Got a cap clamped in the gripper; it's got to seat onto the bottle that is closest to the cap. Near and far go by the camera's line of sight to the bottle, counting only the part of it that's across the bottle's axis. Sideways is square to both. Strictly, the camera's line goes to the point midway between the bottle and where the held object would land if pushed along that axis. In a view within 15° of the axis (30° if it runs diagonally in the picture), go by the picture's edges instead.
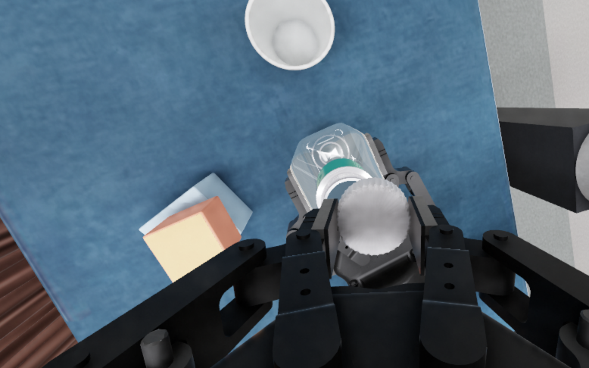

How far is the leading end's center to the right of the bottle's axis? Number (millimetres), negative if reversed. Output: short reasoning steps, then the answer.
Leading end at (373,211), bottle at (350,204)
Gap along the axis ≈ 14.6 mm
Pushed straight on, it lands at (368,202)
Its miss has a component of 16.5 px to the right
Scale that way ≈ 1.8 px/mm
Offset = 16.5 / 1.8 = 9.2 mm
So: 9.2
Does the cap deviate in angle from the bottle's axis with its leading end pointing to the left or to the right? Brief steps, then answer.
Leading end at (373,211)
10 mm back along its center line: (373,218)
If it were straight, that would be at (377,218)
The difference has a component of 3.7 px to the left
At about 2.06 px/mm, that's 3.7 / 2.06 = 1.8 mm
Its tail end leans asin(1.8 / 10) = 10° that way, so its leading end points to the right
So: right
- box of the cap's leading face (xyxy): [337, 176, 408, 243]
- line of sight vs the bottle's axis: 20 deg
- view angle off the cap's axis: 21 deg
